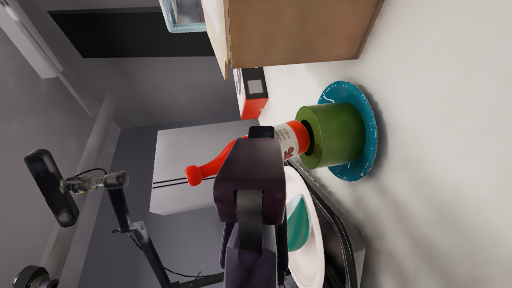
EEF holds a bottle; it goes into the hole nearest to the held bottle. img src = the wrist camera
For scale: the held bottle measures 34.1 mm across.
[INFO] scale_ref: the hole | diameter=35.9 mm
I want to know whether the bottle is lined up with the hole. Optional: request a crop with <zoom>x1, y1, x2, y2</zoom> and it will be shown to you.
<zoom>180, 40, 360, 220</zoom>
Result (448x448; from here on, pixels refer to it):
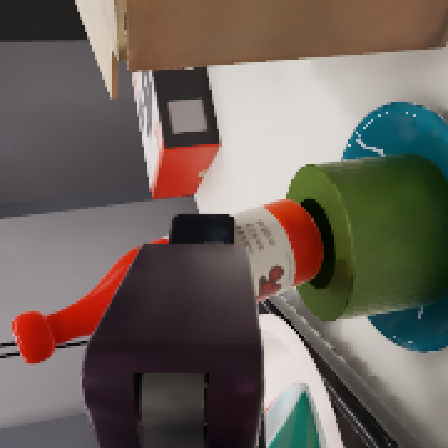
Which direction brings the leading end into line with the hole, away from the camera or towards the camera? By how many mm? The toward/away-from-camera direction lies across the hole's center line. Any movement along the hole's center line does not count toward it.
Can't tell exactly from this view: probably between 10.0 mm towards and 0.0 mm. I'd look again from closer, or from another side.
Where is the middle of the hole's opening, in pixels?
(313, 244)
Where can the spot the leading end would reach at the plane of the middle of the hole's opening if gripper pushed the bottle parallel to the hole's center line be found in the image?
(310, 236)
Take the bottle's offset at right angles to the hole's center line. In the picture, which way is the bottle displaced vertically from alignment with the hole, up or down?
Up
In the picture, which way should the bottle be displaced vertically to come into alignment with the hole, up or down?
Down
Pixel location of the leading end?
(298, 237)
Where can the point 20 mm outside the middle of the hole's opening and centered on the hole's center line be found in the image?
(264, 251)
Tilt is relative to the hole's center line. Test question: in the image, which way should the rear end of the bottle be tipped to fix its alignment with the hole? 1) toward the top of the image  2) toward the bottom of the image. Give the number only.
1
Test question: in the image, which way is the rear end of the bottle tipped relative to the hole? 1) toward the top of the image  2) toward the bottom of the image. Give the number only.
2
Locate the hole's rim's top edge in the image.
(306, 198)
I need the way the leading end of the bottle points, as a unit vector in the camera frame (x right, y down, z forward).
[0.89, -0.32, 0.33]
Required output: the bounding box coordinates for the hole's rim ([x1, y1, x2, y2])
[294, 198, 335, 289]
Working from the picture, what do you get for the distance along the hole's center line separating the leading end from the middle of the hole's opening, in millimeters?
4.7
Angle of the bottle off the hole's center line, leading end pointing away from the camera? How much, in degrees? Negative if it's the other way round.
10
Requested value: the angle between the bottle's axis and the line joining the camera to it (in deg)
58
